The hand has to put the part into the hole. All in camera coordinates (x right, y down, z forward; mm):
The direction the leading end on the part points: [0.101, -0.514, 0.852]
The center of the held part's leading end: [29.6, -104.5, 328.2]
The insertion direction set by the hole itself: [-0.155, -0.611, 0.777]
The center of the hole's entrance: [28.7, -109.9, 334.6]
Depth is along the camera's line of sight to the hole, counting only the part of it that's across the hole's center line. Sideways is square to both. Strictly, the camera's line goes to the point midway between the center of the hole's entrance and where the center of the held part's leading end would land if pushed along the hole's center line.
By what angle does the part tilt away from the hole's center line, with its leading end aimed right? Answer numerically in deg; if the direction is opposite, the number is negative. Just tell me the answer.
8

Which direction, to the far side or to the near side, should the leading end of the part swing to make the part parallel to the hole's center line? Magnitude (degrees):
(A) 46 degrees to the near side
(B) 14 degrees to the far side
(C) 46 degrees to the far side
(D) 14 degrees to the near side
D

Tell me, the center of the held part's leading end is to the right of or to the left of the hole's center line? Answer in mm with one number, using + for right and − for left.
-0.5
